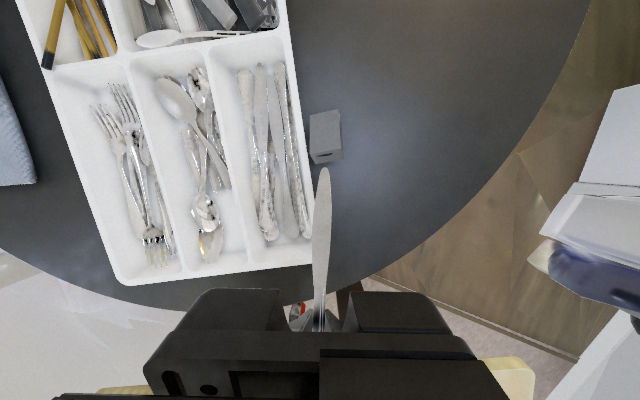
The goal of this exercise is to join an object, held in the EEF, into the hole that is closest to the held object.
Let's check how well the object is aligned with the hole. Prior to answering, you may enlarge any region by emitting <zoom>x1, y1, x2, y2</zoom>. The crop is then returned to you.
<zoom>260, 120, 370, 230</zoom>
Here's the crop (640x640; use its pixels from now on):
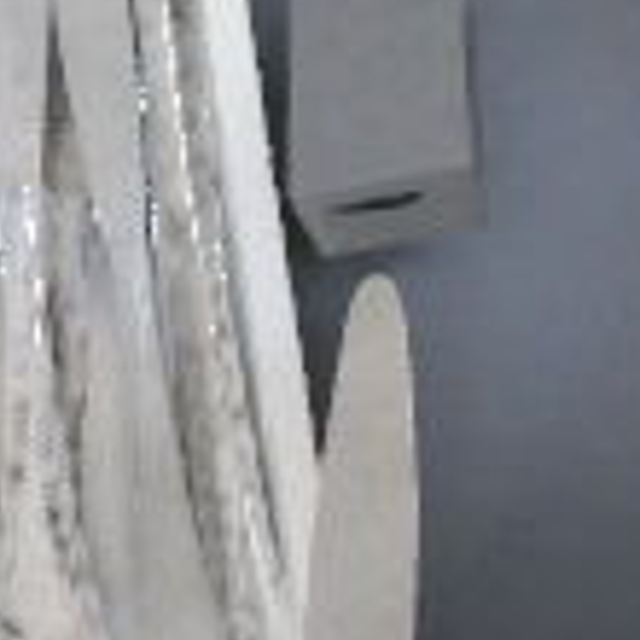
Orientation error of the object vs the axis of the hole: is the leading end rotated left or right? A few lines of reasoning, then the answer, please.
Leading end at (376, 275)
50 mm back along its center line: (367, 543)
If it were straight, that would be at (384, 544)
The difference has a component of 17.3 px left
At about 6.2 px/mm, that's 17.3 / 6.2 = 2.8 mm
Its rear end leans asin(2.8 / 50) = 3° that way, so its leading end points right
=> right
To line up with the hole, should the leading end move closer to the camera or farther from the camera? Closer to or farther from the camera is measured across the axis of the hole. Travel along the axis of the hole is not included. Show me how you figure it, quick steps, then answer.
Leading end at (376, 275), hole at (373, 205)
Gap along the axis ≈ 18.8 mm
Pushed straight in, it lands at (374, 187)
Its miss has a component of 17.9 px closer to the camera
Scale that way ≈ 3.19 px/mm
Offset = 17.9 / 3.19 = 5.6 mm
=> farther
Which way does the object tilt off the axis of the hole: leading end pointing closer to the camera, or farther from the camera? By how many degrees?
0°
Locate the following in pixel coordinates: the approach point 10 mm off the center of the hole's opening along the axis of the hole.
(375, 250)
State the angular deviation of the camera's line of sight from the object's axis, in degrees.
58
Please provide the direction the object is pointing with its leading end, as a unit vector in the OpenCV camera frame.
[0.04, -0.93, 0.37]
